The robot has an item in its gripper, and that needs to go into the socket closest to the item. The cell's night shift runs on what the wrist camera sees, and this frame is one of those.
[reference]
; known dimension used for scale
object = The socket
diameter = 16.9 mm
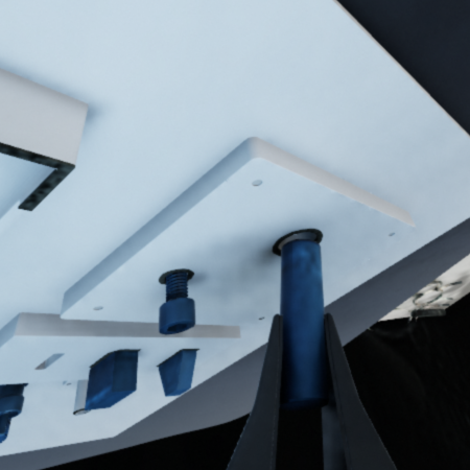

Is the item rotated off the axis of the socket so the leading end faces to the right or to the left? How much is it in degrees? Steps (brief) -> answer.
Leading end at [301, 247]
30 mm back along its center line: [302, 332]
If it were straight, that would be at [322, 329]
The difference has a component of 20.1 px to the left
At about 2.94 px/mm, that's 20.1 / 2.94 = 6.8 mm
Its back end leans asin(6.8 / 30) = 13° that way, so its leading end points to the right
So: 13° right
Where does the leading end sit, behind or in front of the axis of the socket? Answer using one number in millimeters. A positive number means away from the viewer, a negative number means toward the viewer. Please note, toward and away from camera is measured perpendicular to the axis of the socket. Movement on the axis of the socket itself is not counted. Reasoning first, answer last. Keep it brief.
Leading end at [301, 247], socket at [298, 243]
Gap along the axis ≈ 4.8 mm
Pushed straight in, it lands at [298, 236]
Its miss has a component of 5.8 px toward the viewer
Scale that way ≈ 1.08 px/mm
Offset = 5.8 / 1.08 = 5.4 mm
So: -5.4
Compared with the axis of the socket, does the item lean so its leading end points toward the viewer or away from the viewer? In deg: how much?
3° away
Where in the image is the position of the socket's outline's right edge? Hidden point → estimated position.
[317, 236]
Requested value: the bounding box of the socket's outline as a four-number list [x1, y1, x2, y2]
[278, 232, 317, 253]
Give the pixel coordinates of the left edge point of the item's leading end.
[281, 249]
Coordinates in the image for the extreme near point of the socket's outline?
[295, 233]
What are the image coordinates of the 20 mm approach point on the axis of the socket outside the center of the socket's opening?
[310, 291]
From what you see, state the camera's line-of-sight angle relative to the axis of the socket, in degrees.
65
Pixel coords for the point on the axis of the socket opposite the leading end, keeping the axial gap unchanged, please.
[300, 253]
